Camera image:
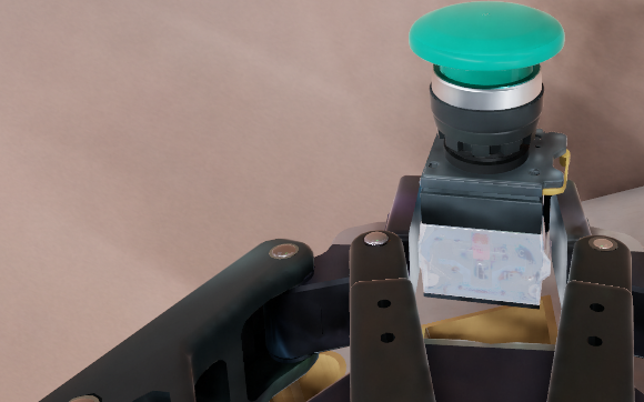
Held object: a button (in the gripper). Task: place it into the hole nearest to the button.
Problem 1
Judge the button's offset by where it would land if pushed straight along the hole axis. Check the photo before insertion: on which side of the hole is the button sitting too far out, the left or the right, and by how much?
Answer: The right, 6.8 mm
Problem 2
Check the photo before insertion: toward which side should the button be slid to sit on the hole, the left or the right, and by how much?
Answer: The left, 6.8 mm
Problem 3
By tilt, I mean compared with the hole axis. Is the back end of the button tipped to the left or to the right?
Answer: right
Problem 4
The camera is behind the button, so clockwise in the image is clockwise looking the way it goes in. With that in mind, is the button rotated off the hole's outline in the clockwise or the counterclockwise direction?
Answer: It's rotated off in the clockwise direction.
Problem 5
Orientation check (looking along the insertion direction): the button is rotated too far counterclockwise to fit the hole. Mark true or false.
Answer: False
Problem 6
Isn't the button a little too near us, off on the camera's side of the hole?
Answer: No
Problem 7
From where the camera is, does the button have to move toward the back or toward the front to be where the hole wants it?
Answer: front
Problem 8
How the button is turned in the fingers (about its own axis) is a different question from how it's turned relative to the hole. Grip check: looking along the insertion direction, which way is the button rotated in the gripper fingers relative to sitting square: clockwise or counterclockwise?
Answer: Clockwise
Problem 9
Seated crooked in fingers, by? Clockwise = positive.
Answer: +7°
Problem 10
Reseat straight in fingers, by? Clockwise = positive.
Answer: -7°
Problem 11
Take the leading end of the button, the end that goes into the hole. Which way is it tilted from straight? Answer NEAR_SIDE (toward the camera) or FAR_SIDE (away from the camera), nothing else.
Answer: FAR_SIDE
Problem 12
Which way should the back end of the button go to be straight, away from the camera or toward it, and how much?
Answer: Away from the camera, 18 degrees.
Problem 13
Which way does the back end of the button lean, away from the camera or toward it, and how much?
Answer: Toward the camera, 18 degrees.
